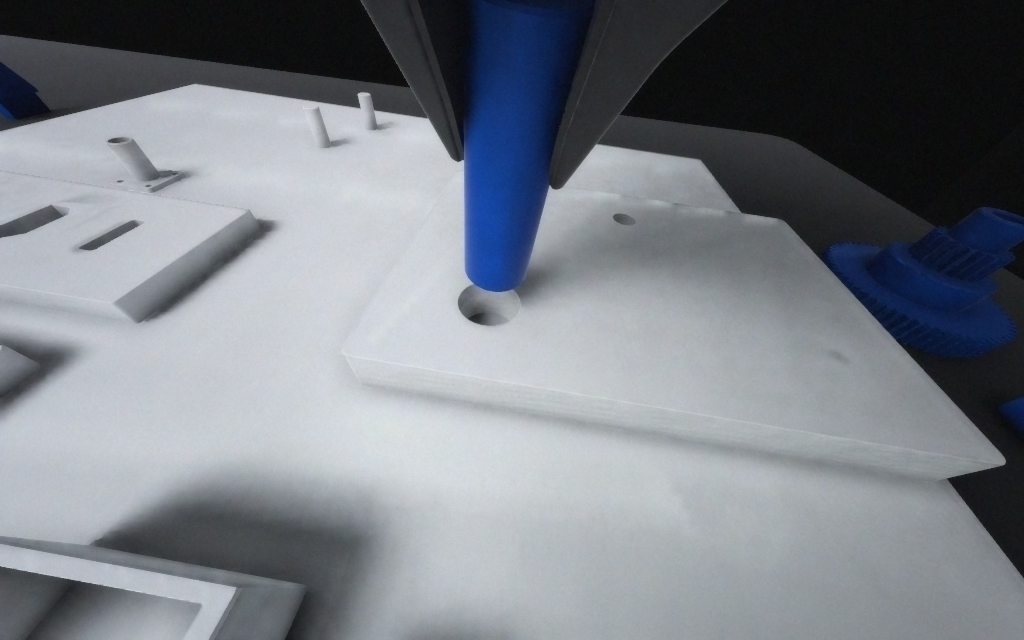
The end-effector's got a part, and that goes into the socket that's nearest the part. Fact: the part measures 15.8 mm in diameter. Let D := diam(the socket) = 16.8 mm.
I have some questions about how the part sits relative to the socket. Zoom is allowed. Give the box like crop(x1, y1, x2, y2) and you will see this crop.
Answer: crop(230, 0, 790, 560)
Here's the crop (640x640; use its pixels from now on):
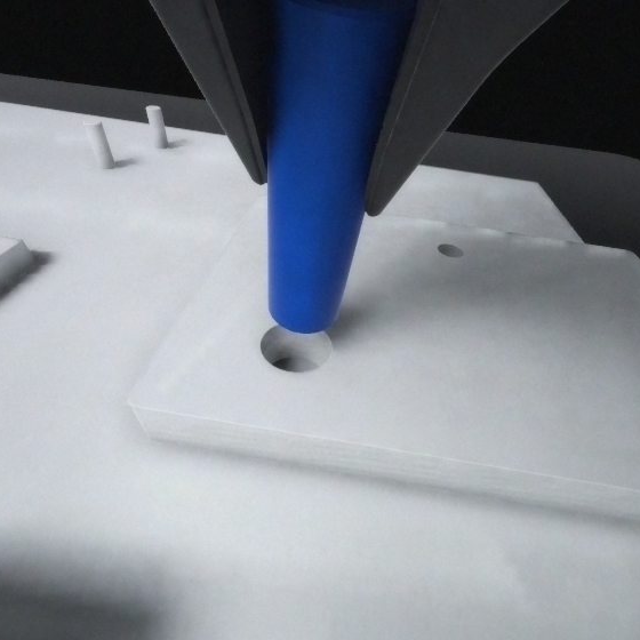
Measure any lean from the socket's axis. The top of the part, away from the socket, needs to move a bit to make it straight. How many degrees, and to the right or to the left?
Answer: 2° to the left
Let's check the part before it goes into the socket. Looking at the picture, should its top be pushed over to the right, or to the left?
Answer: Left
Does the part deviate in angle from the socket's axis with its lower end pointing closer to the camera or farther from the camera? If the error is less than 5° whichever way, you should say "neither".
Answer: Farther
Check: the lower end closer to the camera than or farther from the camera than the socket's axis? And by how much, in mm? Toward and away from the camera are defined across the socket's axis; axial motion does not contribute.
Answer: 1.6 mm farther
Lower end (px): (303, 306)
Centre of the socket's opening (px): (296, 344)
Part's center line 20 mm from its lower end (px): (313, 229)
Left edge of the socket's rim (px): (260, 342)
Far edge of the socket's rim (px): (298, 321)
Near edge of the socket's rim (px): (294, 371)
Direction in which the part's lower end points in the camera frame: [-0.13, 0.53, 0.84]
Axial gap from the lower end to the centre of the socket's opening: 10.6 mm
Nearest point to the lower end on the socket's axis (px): (298, 310)
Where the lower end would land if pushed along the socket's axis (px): (301, 340)
